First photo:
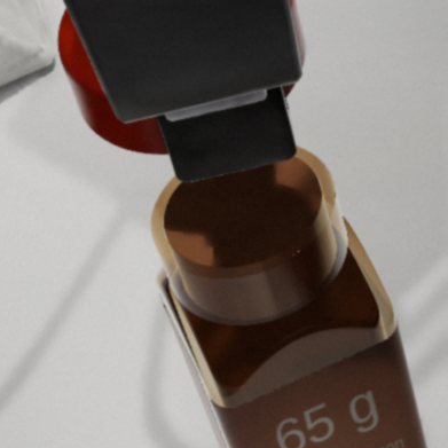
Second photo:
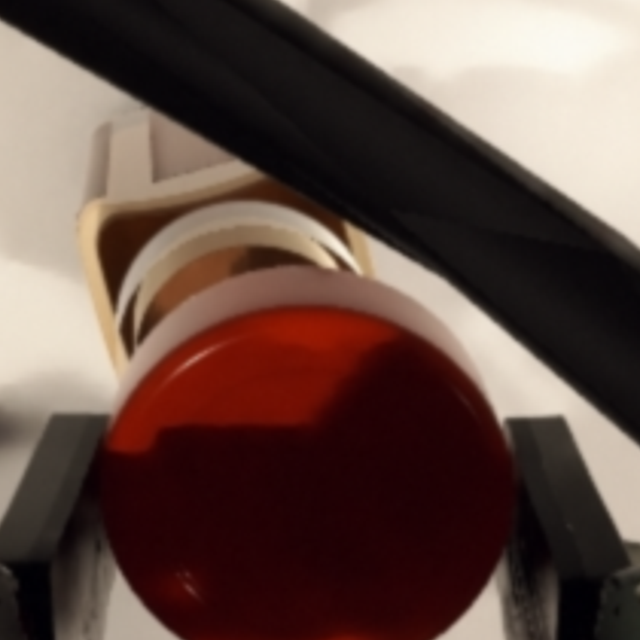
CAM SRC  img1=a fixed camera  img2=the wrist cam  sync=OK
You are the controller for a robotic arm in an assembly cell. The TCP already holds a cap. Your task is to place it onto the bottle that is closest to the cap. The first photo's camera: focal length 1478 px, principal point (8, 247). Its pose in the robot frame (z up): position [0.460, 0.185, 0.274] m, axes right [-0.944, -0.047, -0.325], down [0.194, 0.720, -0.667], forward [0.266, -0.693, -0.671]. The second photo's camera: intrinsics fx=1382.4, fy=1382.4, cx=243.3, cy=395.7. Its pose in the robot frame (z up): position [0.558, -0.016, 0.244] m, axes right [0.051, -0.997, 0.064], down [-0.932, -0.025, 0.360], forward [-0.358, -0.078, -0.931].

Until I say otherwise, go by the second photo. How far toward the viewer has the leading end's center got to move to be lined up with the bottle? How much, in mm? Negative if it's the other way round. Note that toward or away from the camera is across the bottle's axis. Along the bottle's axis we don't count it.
-1.0
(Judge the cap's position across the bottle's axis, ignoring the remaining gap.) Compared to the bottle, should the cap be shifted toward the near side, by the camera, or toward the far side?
Toward the far side, 1.0 mm.
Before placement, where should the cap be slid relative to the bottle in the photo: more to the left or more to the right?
It should be slid more to the left.
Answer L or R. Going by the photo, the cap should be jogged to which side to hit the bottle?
L
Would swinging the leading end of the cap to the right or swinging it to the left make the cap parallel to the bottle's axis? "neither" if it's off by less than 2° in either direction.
Left
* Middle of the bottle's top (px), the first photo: (241, 205)
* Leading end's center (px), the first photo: (188, 67)
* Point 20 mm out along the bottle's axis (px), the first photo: (218, 135)
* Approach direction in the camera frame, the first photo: [0.33, 0.67, 0.67]
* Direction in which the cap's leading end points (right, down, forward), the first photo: [0.31, 0.61, 0.73]
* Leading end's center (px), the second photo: (301, 449)
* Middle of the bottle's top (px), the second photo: (252, 360)
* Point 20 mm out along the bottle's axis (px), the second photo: (263, 413)
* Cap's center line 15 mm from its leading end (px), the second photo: (305, 508)
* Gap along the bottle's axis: 35.9 mm
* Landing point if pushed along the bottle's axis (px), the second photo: (275, 348)
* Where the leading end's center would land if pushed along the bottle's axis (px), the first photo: (231, 197)
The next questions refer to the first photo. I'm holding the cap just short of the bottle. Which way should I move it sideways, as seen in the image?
Right.
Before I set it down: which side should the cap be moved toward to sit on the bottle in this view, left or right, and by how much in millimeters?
Right, 1.4 millimeters
